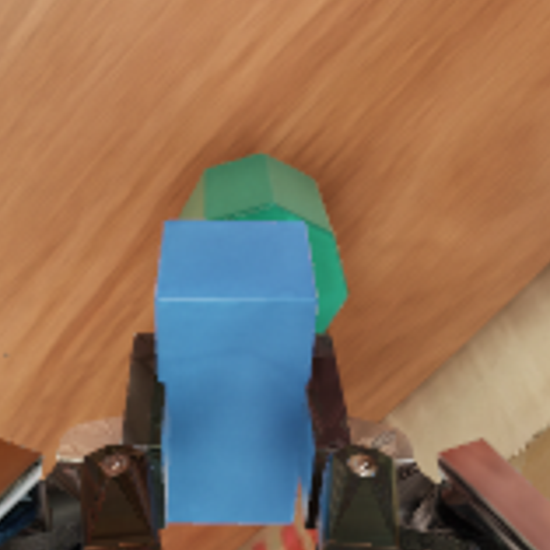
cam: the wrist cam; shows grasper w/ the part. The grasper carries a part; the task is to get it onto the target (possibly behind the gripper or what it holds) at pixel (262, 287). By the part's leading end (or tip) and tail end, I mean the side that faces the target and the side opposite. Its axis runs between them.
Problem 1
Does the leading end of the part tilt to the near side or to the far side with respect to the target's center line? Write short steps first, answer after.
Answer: If it were straight, the part would be seen about 28° from end-on
It's seen about 36° from end-on
Its tail end leans 36 - 28 = 8° to the far side, so its leading end points to the near side
Answer: Near side
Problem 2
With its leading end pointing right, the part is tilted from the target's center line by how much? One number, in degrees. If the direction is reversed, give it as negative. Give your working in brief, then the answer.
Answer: Leading end at (231, 336)
20 mm back along its center line: (232, 394)
If it were straight, that would be at (233, 383)
The difference has a component of 2.0 px left
At about 4.92 px/mm, that's 2.0 / 4.92 = 0.4 mm
Its tail end leans asin(0.4 / 20) = 1° that way, so its leading end points right
Answer: 1
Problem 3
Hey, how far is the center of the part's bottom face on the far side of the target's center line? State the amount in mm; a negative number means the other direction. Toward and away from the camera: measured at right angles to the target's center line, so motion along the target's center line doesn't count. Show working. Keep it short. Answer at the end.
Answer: Leading end at (231, 336), target at (262, 287)
Gap along the axis ≈ 6.5 mm
Pushed straight on, it lands at (230, 323)
Its miss has a component of 33.0 px to the far side
Scale that way ≈ 3.96 px/mm
Offset = 33.0 / 3.96 = 8.3 mm
Answer: 8.3
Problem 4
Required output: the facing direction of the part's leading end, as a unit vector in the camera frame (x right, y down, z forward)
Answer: [0.00, -0.65, 0.76]
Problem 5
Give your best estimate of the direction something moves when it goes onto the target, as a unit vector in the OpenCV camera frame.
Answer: [-0.01, -0.53, 0.85]
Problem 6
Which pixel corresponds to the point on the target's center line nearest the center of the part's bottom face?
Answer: (263, 300)
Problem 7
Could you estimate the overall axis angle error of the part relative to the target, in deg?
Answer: 8 degrees
